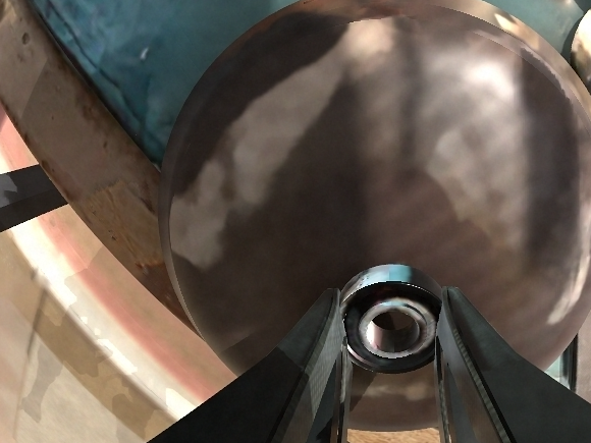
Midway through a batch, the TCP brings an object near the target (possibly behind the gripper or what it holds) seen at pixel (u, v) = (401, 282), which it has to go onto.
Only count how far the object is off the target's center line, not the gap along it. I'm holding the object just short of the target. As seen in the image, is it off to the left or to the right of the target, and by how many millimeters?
To the left, 3 mm
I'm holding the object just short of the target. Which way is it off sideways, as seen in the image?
Left.
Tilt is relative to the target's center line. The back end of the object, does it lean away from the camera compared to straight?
Yes
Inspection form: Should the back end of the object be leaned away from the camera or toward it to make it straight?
The back end should be leaned 3° toward the camera.
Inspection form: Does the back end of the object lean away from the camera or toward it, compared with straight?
The back end leans 3° away from the camera.
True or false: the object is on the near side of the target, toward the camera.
True
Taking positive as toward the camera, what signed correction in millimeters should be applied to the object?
-1 mm
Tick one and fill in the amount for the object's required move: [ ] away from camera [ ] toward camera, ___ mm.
Away from camera, 1 mm
